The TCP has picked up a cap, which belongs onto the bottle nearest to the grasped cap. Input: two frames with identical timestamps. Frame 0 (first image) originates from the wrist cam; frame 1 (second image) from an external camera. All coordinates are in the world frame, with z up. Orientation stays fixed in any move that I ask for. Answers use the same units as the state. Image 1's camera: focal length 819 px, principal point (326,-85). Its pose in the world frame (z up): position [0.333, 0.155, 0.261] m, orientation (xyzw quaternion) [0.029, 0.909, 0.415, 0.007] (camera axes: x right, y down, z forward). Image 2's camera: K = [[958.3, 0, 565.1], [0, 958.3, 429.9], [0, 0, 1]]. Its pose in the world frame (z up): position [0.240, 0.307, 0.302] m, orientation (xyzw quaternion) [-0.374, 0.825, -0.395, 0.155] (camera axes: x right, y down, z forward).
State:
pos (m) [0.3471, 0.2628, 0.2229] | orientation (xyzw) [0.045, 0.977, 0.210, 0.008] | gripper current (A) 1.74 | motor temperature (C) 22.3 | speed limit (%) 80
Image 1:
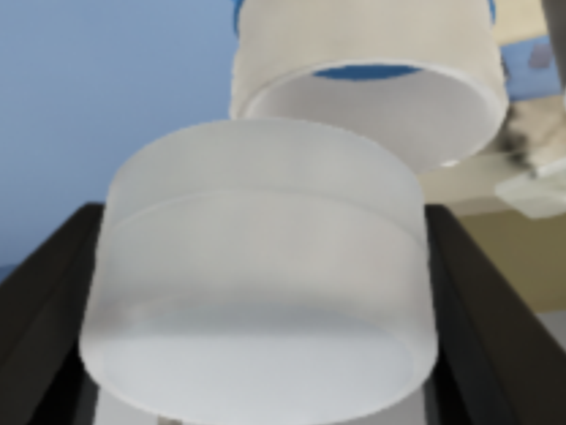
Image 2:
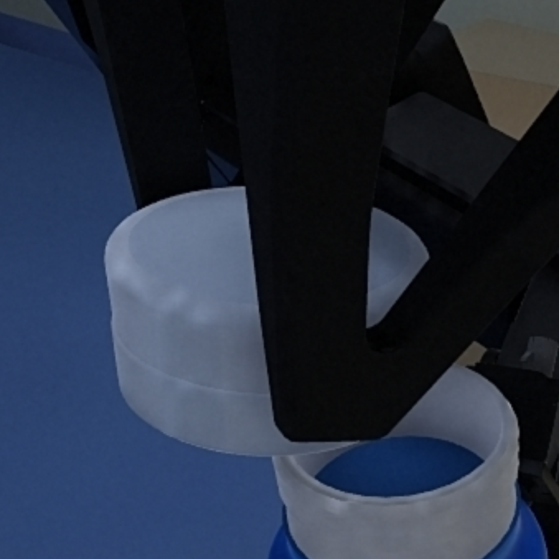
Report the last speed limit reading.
80%

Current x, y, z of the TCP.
[0.3471, 0.2628, 0.2229]

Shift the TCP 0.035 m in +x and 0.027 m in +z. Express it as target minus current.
[0.0350, 0.0000, 0.0270]

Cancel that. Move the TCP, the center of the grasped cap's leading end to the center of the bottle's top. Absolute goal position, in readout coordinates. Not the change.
[0.3333, 0.2527, 0.2169]
